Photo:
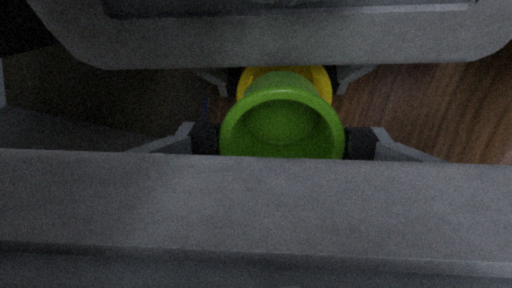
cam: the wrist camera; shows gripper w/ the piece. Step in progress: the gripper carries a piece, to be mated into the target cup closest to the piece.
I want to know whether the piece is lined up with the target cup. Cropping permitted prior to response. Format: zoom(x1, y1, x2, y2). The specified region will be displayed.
zoom(230, 0, 410, 180)
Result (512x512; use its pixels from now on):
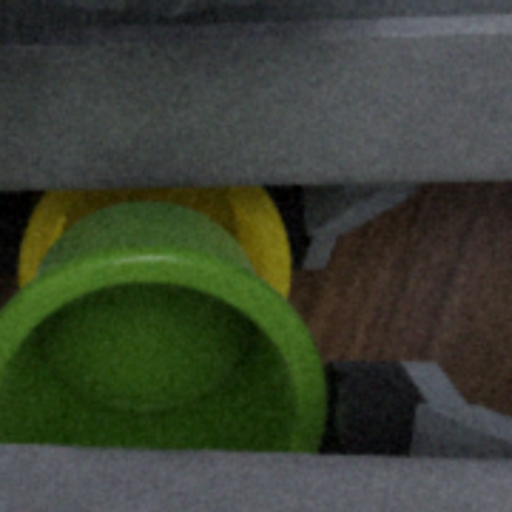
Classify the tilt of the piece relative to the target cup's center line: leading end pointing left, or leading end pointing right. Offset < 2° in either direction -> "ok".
ok
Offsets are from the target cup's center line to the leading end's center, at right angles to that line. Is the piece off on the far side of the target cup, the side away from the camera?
No
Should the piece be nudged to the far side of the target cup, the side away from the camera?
Yes
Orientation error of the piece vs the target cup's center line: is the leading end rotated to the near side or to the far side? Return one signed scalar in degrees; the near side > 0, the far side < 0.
+6
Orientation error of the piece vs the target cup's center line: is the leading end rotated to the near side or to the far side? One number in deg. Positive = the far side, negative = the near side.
-6
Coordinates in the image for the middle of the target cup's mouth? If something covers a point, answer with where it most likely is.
(154, 280)
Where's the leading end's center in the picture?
(144, 310)
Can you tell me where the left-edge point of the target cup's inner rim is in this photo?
(43, 289)
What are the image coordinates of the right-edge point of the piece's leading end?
(260, 302)
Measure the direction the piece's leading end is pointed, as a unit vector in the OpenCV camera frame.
[0.06, -0.50, 0.86]
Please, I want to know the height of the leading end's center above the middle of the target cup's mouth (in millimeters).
29 mm
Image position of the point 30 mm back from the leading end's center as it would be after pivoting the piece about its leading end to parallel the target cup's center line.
(148, 375)
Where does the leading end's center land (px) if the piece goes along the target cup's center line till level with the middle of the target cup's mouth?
(142, 264)
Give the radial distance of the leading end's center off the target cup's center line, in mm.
4 mm
